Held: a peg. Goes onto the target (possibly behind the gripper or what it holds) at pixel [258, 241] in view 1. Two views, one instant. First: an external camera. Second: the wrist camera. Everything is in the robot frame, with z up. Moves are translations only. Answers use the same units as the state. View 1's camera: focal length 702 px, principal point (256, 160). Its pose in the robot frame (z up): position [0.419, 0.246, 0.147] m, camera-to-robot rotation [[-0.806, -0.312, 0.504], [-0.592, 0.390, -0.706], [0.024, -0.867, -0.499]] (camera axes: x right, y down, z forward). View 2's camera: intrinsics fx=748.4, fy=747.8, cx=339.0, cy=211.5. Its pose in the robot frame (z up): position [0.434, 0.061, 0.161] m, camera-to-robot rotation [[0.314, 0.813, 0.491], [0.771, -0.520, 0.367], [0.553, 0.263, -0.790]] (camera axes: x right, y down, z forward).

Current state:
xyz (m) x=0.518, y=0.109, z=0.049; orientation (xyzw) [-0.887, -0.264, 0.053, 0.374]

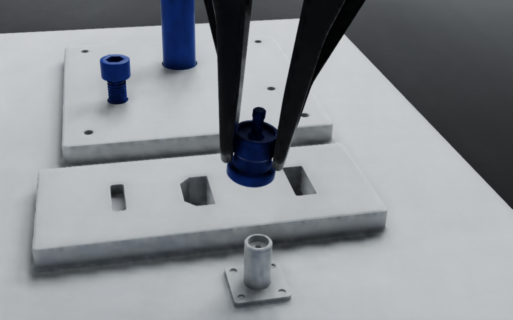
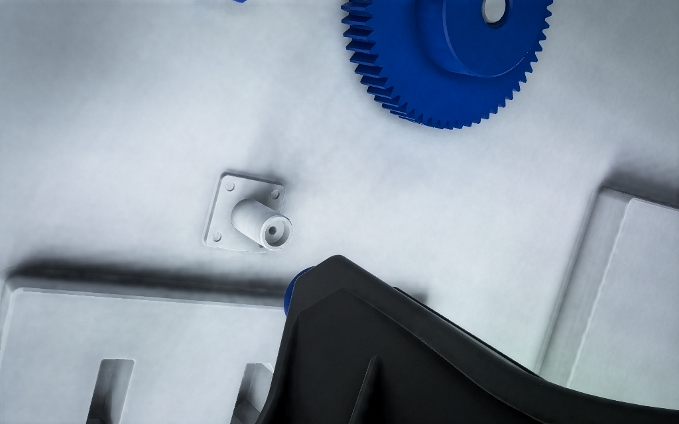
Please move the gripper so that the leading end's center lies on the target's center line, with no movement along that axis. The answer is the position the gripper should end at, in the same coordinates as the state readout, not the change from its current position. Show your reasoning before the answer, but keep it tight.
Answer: Now at x=0.518, y=0.109, z=0.049
Move by x=-0.007, y=0.005, z=0.000
x: 0.518 - 0.007 = 0.511
y: 0.109 + 0.005 = 0.114
z: 0.049 + 0.000 = 0.049
So: x=0.511, y=0.114, z=0.049
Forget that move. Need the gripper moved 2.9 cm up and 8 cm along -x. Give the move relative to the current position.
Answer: x=-0.080, y=0.000, z=0.029
